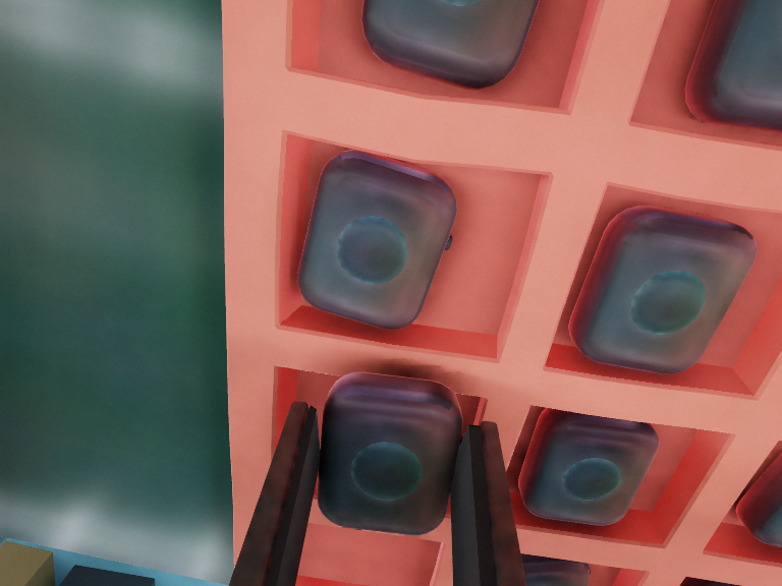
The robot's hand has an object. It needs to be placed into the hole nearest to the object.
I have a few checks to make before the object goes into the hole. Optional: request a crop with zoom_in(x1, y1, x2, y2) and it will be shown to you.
zoom_in(160, 106, 640, 586)
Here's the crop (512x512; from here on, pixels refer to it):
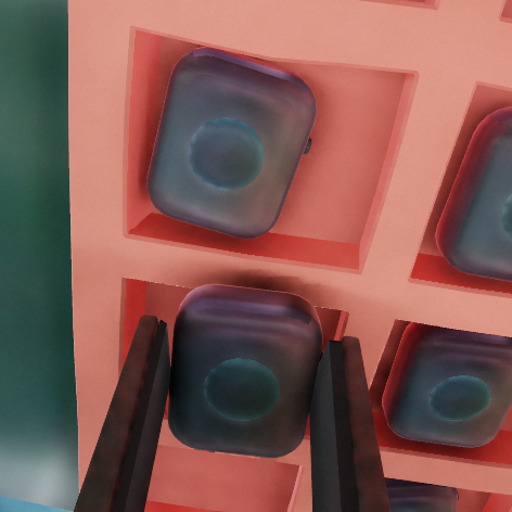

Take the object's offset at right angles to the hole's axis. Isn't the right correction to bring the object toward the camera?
No

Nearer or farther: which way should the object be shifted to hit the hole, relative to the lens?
Farther

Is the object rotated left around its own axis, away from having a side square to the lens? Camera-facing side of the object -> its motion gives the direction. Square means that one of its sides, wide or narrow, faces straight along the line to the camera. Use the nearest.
No

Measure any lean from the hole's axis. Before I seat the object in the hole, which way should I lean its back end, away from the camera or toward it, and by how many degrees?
Away from the camera, by 6 degrees.

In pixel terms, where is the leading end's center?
x=243, y=360

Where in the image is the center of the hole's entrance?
x=226, y=365

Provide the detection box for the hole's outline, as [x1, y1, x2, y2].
[119, 277, 350, 439]

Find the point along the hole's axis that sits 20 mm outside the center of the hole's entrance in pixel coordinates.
x=219, y=417

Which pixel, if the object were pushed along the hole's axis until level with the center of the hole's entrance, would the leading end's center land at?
x=245, y=334

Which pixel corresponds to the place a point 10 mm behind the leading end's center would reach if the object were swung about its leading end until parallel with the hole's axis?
x=241, y=387
